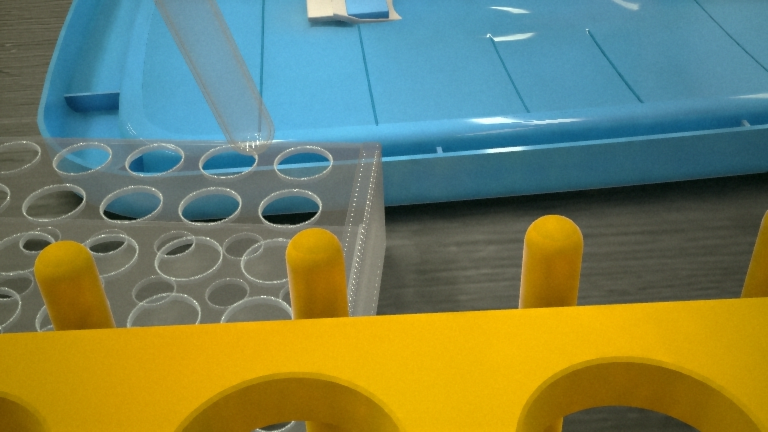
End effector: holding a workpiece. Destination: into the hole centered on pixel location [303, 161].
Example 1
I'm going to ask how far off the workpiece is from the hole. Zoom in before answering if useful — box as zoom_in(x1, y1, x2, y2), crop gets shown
zoom_in(130, 0, 400, 270)
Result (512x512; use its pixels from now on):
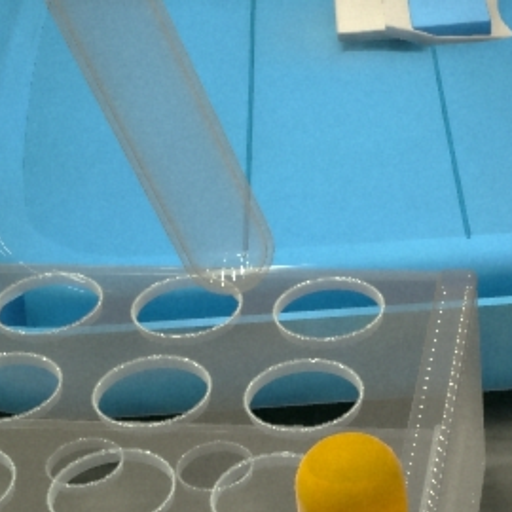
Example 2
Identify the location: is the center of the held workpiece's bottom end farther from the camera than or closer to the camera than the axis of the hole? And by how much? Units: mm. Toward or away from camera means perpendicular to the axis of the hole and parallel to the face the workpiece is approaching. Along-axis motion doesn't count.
closer, 1.5 mm
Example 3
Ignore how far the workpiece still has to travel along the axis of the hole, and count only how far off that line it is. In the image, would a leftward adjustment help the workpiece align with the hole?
No
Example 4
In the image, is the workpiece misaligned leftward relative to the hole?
Yes
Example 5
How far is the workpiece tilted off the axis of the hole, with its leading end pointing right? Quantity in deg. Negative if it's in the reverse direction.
16
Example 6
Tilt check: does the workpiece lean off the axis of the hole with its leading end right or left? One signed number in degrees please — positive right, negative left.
16
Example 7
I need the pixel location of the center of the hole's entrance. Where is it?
(328, 307)
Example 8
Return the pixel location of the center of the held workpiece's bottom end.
(245, 284)
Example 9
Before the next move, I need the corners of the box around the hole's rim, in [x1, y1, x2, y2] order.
[276, 278, 380, 337]
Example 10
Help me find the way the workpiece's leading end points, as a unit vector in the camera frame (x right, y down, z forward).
[0.31, 0.74, 0.60]
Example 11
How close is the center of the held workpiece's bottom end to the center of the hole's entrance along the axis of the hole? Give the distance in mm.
5.9 mm
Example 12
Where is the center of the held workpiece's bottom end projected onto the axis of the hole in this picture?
(324, 268)
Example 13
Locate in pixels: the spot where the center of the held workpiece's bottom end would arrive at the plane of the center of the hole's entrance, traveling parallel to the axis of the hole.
(251, 323)
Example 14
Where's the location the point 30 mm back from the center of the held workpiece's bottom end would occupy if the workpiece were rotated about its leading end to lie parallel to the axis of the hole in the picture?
(213, 67)
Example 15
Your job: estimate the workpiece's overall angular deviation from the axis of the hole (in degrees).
16 degrees
